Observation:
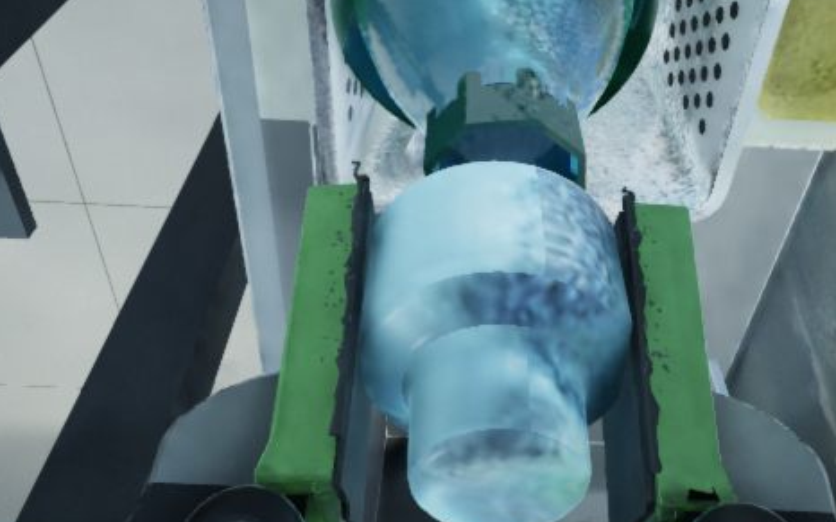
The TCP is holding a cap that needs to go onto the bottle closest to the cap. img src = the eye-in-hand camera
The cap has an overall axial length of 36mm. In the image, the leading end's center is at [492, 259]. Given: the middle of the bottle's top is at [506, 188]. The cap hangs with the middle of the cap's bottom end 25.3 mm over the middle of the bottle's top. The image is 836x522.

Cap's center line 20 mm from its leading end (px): [495, 370]
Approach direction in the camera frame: [-0.01, -0.63, 0.78]
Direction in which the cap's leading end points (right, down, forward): [-0.01, -0.61, 0.79]
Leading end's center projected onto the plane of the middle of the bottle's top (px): [488, 155]

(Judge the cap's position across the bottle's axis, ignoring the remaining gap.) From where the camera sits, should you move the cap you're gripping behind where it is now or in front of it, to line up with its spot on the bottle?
Behind

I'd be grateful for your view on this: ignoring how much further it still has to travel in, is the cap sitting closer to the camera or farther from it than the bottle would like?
closer

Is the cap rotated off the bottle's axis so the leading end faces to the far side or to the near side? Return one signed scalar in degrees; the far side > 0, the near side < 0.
1

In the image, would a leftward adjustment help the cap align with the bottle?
No

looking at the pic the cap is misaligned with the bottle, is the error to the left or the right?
to the left

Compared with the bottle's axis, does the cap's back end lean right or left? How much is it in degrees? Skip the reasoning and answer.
0 degrees
